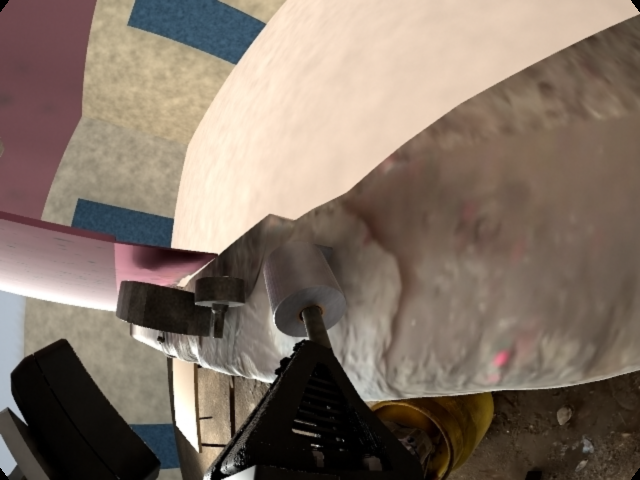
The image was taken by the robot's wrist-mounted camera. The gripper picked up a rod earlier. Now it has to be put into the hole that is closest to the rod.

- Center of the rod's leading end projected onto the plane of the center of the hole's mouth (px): (309, 307)
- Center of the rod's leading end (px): (310, 311)
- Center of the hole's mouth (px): (311, 314)
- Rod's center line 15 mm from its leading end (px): (316, 331)
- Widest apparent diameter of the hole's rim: 24 px
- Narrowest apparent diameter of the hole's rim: 15 px
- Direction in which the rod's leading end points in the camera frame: [-0.23, -0.56, 0.79]
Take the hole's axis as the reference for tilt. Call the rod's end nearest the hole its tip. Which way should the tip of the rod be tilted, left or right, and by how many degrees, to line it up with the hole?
Left, 3 degrees
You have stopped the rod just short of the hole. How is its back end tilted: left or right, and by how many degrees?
Left, 3°
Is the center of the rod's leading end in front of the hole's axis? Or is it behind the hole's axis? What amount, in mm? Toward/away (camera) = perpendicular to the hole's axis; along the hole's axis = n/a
In front, 6.8 mm
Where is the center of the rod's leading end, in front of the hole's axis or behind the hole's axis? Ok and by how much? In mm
In front, 6.8 mm
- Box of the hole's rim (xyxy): [299, 305, 322, 322]
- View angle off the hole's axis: 50 degrees
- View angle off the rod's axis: 51 degrees
